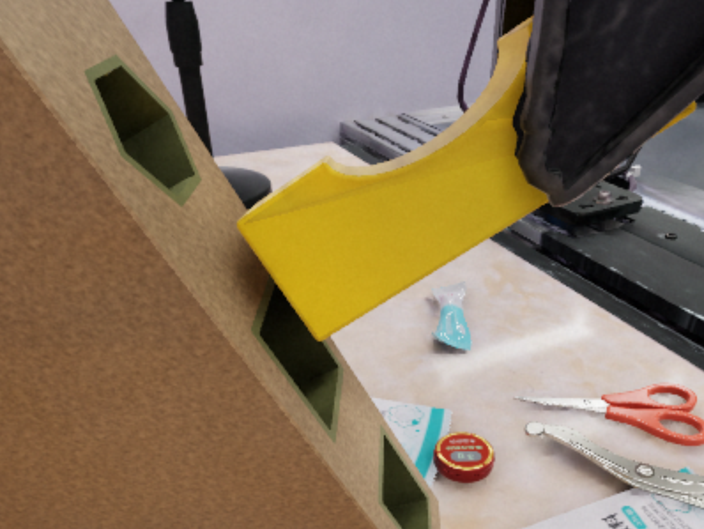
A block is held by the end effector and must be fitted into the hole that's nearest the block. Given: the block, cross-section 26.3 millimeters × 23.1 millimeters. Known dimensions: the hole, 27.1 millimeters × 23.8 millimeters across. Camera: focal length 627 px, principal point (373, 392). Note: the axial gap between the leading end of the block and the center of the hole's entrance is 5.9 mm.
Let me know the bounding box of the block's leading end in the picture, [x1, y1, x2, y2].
[233, 206, 322, 344]

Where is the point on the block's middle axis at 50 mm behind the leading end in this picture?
(507, 127)

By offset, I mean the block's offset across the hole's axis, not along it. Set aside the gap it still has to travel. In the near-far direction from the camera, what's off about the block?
It's too near the camera.

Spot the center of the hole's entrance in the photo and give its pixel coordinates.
(303, 352)

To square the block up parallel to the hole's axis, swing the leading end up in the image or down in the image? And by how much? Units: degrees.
Up, 7°

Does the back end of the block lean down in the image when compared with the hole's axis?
No

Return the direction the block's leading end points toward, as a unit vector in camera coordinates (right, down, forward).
[-0.85, 0.50, 0.18]

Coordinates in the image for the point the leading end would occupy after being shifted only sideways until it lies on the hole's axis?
(327, 342)

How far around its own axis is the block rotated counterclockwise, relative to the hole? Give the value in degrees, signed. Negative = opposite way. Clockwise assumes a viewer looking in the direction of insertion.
-10

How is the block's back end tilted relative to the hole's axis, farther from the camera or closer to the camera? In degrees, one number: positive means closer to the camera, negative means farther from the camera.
-8

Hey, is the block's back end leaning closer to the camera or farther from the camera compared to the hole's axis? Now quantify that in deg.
Farther, 8°

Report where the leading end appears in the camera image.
(283, 272)

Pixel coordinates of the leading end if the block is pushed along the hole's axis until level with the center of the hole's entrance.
(258, 284)

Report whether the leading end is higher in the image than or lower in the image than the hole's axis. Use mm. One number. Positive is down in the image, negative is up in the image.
-16.5

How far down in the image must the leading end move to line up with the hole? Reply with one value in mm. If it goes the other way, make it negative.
16.5
